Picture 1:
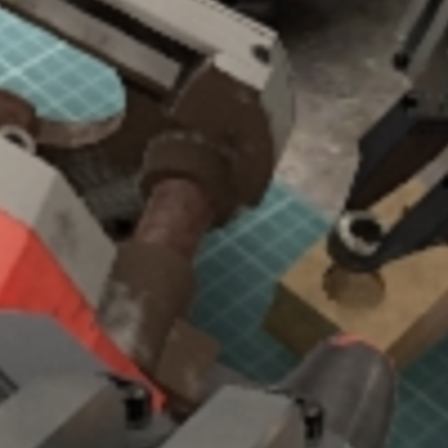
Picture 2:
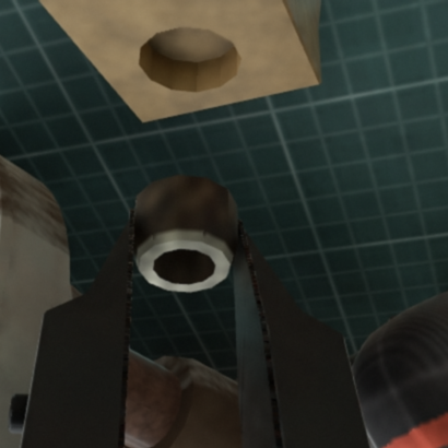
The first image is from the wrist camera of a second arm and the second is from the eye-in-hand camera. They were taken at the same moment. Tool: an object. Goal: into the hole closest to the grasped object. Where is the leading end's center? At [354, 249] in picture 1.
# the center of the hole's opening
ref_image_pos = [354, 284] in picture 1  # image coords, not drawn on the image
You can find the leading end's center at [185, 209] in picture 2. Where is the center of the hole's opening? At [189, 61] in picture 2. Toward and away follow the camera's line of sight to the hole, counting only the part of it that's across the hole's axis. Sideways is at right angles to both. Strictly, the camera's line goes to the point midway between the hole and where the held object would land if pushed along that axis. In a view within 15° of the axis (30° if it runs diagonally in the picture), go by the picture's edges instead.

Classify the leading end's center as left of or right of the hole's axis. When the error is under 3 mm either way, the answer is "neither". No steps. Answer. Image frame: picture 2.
neither
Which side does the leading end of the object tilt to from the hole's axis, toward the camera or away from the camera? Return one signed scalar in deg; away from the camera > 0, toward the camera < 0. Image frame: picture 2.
12
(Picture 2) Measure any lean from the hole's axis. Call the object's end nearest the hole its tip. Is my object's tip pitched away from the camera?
Yes.
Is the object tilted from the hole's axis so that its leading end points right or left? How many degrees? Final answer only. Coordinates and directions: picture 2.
0°
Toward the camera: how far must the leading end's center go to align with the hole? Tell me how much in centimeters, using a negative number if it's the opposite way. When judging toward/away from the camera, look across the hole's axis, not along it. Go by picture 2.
0.3
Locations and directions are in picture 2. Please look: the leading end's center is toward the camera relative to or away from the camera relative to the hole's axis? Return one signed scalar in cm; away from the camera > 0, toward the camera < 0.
0.3
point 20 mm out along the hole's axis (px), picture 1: [359, 260]
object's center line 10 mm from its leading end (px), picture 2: [184, 253]
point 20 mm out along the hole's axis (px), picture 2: [187, 148]
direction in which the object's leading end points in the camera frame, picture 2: [-0.01, -0.80, 0.60]
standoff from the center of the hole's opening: 3.1 cm
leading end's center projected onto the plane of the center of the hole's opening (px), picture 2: [190, 70]
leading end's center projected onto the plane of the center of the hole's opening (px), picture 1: [346, 287]
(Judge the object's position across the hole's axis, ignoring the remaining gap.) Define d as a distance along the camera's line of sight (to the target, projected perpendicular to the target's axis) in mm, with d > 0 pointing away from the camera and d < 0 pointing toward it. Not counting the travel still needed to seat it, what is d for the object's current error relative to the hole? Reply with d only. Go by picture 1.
-2
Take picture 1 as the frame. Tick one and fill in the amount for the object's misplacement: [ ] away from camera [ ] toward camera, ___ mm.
Toward camera, 2 mm
